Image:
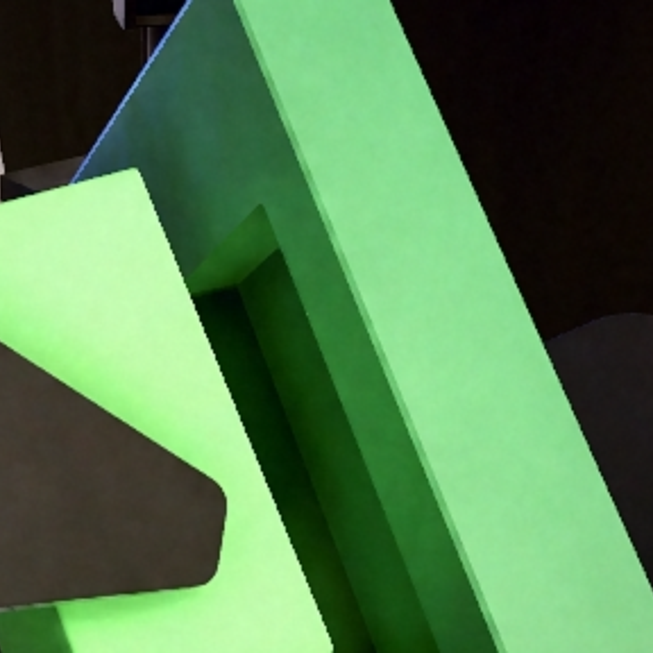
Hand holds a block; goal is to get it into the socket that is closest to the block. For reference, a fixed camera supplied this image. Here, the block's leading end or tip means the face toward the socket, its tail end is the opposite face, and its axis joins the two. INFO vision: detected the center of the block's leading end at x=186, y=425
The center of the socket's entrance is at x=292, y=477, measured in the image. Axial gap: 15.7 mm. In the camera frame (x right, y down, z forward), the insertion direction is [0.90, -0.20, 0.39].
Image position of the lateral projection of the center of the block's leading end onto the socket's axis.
x=190, y=508
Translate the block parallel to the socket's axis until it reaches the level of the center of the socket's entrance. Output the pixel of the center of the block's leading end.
x=290, y=397
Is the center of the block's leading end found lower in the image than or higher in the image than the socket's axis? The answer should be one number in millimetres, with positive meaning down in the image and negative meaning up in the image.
-10
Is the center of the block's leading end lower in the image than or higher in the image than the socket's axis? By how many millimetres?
10 mm higher
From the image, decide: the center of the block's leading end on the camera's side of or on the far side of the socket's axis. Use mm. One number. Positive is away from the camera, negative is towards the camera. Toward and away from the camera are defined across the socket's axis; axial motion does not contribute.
-5
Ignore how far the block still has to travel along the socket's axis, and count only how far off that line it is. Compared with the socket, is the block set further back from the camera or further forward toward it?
Further forward
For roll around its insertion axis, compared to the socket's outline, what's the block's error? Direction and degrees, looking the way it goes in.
Clockwise 5°
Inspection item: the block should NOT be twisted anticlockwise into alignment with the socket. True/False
False
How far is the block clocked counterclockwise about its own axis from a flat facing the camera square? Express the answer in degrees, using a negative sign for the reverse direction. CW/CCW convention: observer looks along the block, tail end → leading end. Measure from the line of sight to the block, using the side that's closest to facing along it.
3
